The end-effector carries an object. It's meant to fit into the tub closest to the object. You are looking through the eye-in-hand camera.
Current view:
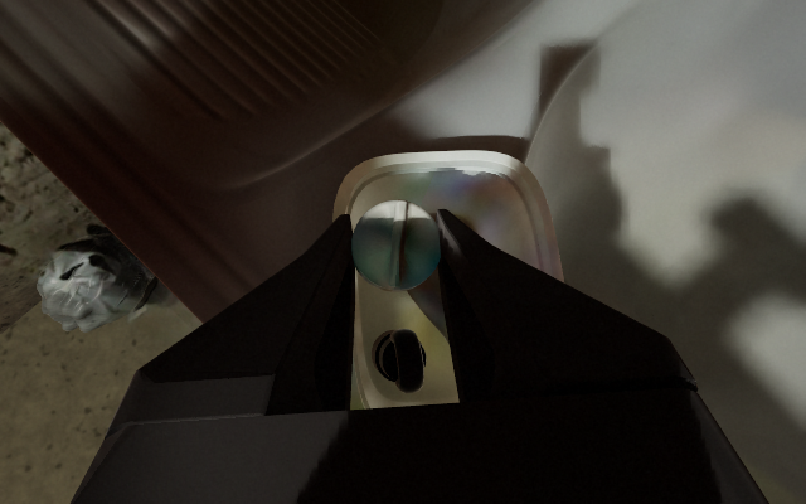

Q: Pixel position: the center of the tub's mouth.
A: (455, 292)
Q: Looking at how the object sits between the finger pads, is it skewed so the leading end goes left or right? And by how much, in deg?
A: left, 4°
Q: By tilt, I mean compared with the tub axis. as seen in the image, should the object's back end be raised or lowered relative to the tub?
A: it should be raised.
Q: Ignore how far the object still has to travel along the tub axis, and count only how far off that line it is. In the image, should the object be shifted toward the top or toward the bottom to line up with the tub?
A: Toward the bottom
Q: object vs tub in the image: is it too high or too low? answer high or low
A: high
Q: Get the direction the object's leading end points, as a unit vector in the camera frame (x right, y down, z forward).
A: [-0.10, 0.10, 0.99]
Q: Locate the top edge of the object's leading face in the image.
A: (395, 205)
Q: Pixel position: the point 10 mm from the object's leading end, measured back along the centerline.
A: (397, 244)
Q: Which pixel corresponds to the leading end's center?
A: (394, 248)
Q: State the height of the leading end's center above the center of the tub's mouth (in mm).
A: 28.0 mm
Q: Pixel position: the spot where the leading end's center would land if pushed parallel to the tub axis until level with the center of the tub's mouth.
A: (385, 263)
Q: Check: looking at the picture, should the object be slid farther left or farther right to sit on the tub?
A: Farther right
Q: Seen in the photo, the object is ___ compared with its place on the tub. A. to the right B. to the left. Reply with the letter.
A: B
